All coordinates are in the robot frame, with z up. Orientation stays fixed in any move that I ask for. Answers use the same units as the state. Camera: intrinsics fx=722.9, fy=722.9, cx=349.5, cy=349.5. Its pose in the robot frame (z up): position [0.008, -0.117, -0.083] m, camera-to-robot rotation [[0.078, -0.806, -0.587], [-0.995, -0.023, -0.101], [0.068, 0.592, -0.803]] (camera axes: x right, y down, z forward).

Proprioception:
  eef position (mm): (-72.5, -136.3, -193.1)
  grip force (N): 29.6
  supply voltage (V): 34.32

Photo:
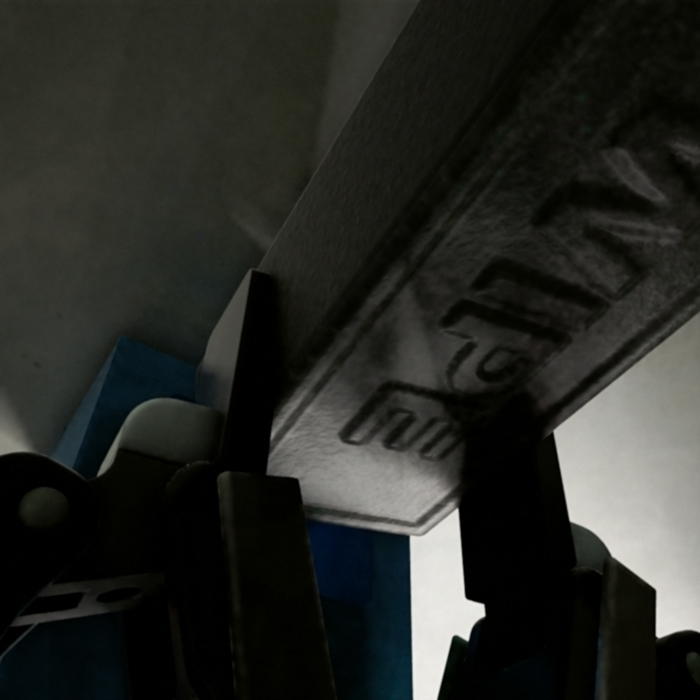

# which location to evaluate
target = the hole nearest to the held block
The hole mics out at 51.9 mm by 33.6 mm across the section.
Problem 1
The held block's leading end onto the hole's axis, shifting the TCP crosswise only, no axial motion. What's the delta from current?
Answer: (0.2, 2.6, 5.2)
